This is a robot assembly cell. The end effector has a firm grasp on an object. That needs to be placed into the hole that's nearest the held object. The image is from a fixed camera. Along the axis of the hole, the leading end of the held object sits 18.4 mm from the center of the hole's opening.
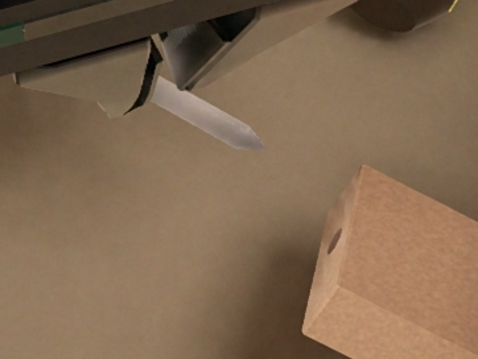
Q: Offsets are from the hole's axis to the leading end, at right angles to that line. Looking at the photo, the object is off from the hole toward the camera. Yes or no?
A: Yes
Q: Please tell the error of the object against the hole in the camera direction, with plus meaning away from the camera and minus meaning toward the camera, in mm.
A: -4.3 mm
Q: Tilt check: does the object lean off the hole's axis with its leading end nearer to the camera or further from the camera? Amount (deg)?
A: 14° nearer
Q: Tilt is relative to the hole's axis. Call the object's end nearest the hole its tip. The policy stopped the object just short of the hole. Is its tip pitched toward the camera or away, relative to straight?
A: Its tip is pitched toward the camera.
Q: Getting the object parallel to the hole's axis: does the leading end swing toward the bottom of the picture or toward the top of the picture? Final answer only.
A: Up
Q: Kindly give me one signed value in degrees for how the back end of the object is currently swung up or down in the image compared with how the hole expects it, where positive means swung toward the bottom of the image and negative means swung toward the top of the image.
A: -2°
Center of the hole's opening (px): [334, 241]
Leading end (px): [264, 149]
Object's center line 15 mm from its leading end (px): [185, 105]
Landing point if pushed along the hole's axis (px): [362, 199]
